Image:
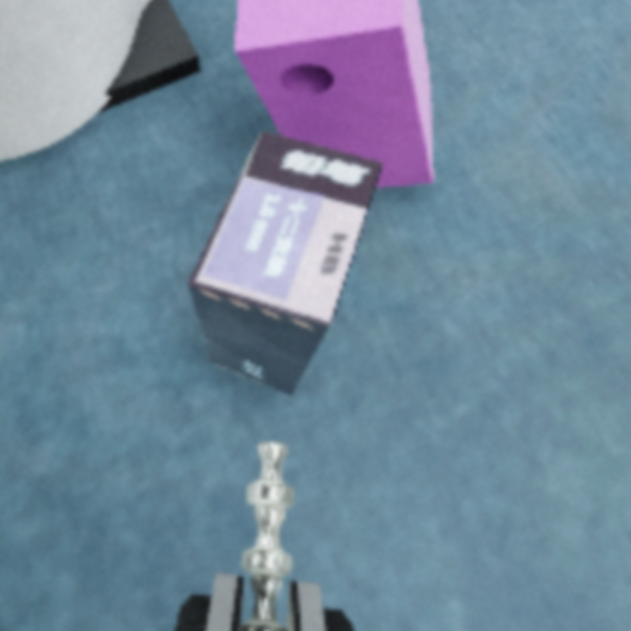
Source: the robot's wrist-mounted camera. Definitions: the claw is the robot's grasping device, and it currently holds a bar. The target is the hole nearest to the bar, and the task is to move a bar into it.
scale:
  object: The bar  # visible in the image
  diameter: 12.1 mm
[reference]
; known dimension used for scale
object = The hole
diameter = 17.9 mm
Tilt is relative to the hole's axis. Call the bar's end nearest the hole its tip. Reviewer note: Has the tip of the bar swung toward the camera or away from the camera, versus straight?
The tip has swung 9° away from the camera.
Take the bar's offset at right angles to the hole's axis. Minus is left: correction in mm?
5.0 mm
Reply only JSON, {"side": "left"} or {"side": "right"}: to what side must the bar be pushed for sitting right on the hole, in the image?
{"side": "right"}
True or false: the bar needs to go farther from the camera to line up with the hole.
True
